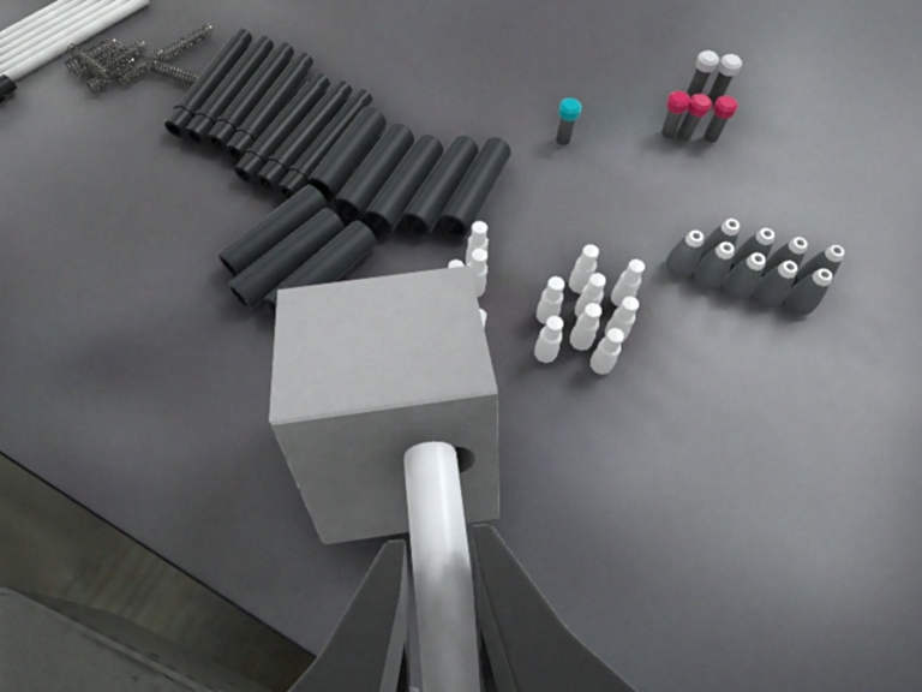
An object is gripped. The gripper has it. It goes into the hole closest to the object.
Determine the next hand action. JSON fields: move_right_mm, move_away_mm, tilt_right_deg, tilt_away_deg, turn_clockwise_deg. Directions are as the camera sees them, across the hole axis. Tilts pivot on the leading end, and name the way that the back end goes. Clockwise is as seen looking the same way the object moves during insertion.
{"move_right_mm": 3.5, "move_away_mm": 8.4, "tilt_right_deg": 1, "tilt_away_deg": -10, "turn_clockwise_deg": 0}

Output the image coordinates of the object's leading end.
x=429, y=452

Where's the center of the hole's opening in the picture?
x=449, y=461

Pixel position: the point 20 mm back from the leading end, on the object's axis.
x=441, y=562

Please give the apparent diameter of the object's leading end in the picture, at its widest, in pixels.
52

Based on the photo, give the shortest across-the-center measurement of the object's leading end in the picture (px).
21

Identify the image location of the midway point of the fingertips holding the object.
x=439, y=563

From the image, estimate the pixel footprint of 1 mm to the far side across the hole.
2.8

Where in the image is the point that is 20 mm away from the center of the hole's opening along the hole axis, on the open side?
x=464, y=557

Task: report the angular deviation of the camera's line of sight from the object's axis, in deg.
66

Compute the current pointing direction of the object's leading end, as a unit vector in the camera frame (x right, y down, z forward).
[-0.12, -0.83, 0.54]

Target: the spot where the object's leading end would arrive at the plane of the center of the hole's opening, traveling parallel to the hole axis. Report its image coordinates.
x=428, y=439
